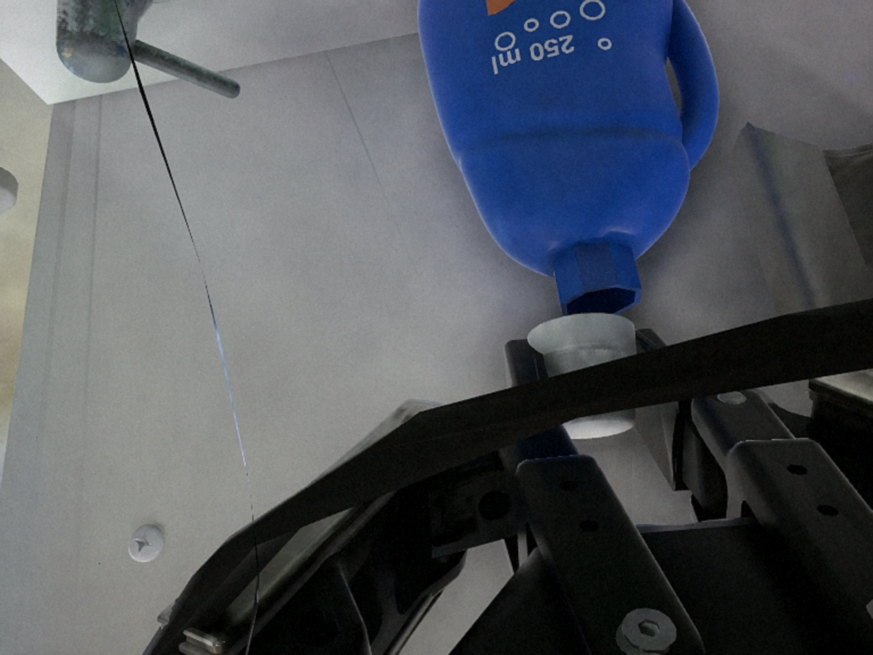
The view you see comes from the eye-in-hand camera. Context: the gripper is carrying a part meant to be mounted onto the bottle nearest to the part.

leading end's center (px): (579, 332)
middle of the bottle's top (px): (600, 303)
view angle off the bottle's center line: 68°

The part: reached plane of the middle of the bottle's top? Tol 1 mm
no
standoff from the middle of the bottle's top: 5.6 mm
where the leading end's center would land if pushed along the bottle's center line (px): (575, 310)
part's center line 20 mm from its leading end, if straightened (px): (596, 413)

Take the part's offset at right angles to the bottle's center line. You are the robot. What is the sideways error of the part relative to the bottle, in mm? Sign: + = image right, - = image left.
-6.1 mm

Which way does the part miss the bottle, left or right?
left

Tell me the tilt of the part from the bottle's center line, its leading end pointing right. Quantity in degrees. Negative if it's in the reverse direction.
3

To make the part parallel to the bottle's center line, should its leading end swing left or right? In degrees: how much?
left, 3°

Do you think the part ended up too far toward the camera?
No

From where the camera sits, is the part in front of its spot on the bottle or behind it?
behind
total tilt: 3°
